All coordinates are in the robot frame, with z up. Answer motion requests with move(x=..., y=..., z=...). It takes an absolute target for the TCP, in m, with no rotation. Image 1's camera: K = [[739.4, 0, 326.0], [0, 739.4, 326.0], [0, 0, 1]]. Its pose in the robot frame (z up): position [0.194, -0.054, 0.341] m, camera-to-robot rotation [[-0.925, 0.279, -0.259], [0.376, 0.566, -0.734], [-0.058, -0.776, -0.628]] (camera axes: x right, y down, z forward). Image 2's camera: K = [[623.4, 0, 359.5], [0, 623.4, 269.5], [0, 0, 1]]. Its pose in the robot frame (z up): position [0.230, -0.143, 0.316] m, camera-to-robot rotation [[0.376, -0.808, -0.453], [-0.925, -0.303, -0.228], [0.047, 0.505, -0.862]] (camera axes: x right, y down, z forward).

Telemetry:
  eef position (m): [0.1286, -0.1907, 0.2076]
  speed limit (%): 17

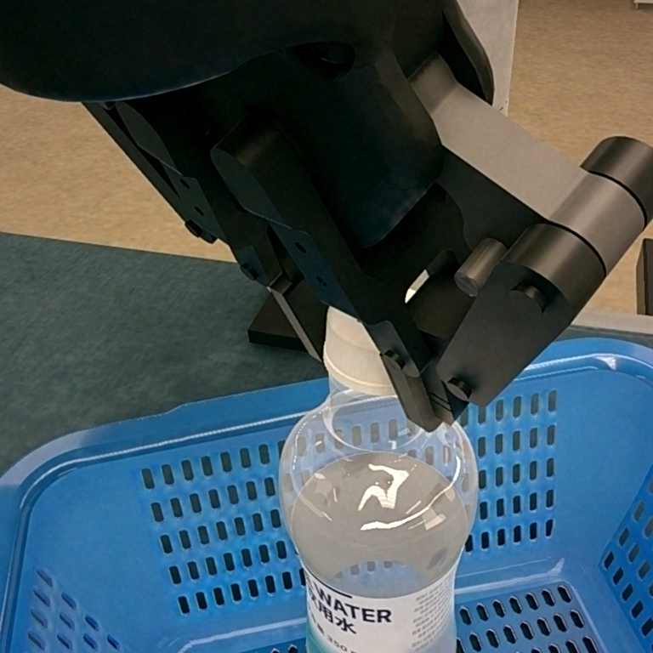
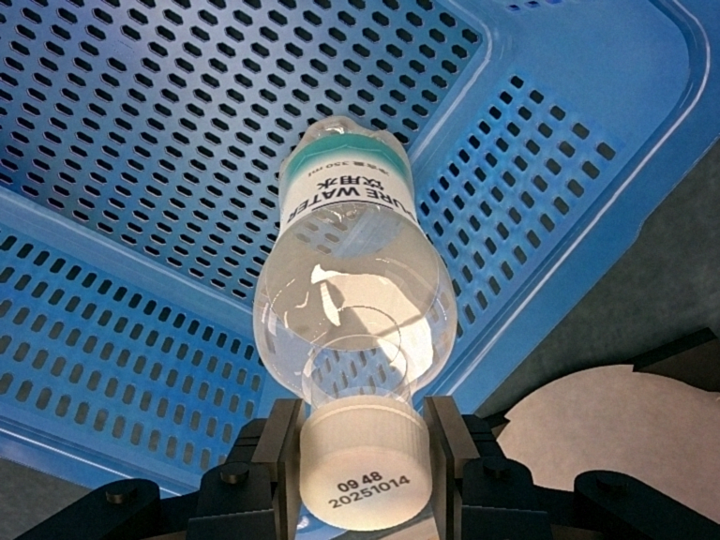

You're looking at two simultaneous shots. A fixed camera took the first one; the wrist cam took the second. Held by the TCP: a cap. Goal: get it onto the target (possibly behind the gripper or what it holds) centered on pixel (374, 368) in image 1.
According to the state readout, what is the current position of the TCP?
[0.1286, -0.1907, 0.2076]
